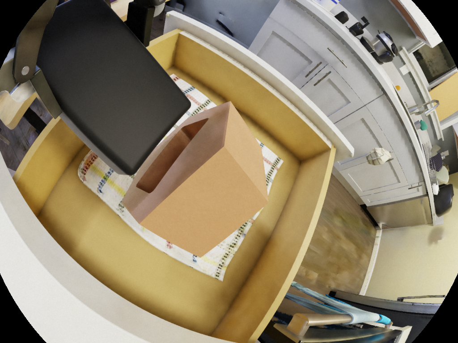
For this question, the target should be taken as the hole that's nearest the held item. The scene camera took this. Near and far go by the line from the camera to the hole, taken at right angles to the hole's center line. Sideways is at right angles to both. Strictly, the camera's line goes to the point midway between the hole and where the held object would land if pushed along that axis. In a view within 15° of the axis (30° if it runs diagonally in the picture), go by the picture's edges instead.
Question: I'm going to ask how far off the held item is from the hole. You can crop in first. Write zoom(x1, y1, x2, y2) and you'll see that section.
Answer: zoom(40, 30, 270, 260)
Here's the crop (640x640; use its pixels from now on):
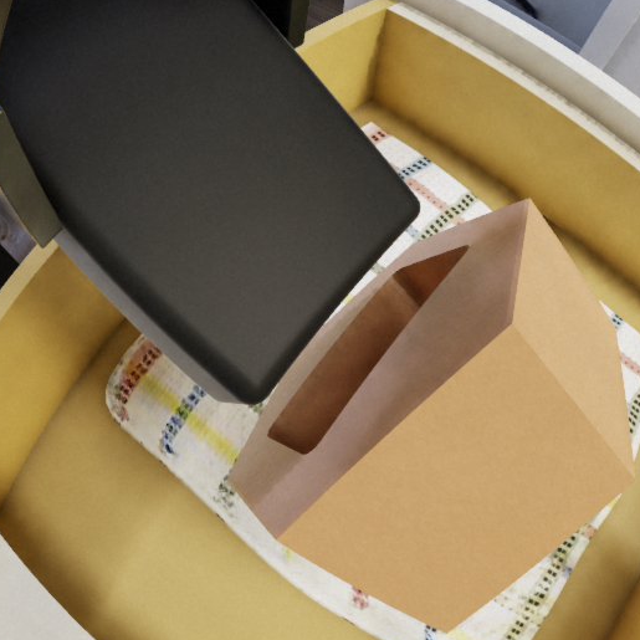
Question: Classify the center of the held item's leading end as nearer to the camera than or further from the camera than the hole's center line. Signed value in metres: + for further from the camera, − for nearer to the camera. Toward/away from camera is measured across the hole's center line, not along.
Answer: 0.0016
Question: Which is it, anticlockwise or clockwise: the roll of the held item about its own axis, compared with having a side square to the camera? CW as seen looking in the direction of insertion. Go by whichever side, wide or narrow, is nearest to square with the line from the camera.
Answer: Anticlockwise
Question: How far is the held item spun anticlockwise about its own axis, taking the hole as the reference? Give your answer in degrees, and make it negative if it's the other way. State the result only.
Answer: 3
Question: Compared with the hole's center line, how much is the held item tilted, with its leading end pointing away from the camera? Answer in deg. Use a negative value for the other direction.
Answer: 1
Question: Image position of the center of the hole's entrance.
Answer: [360, 341]
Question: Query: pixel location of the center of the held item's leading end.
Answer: [318, 308]
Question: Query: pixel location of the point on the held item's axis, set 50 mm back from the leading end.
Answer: [202, 185]
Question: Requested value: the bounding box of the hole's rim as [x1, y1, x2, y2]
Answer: [264, 241, 475, 457]
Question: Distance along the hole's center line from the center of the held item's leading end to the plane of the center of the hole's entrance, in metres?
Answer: 0.0159 m
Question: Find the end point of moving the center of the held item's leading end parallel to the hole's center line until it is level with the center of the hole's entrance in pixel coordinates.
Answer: [355, 344]
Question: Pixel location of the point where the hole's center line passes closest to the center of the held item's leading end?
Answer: [323, 304]
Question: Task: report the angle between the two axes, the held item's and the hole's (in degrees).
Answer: 1°
